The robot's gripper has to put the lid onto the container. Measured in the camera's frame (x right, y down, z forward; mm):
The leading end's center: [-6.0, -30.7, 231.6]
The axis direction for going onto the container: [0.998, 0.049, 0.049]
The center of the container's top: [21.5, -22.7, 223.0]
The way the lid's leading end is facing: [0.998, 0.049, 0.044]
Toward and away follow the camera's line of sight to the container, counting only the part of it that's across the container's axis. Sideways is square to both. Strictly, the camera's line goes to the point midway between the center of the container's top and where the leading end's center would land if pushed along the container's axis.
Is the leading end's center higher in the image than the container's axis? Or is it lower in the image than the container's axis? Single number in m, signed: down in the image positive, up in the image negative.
-0.0054
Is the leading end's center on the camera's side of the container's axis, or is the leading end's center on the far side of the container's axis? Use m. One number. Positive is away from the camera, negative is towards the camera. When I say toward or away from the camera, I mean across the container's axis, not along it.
0.0106
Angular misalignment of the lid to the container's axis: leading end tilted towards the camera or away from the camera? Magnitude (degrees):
0°
